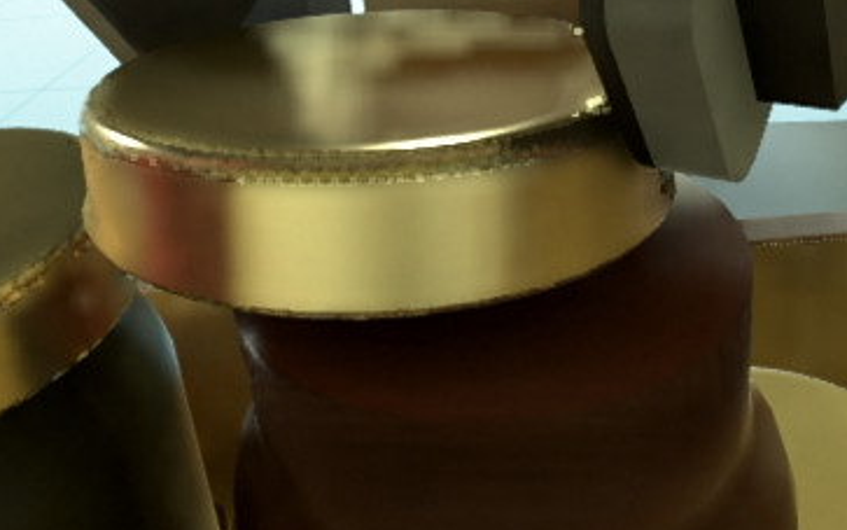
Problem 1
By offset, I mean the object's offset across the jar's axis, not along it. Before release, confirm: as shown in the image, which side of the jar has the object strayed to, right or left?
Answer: Left
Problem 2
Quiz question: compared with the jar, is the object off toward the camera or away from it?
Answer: Away from it
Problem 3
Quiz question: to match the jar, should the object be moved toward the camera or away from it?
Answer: Toward it
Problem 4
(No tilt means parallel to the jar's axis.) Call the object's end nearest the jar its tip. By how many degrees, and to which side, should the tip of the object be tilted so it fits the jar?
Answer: 4.0° to the right
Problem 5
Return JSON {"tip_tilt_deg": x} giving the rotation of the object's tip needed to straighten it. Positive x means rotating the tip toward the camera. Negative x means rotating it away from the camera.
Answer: {"tip_tilt_deg": -6.0}
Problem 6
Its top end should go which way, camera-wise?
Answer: Toward the camera.
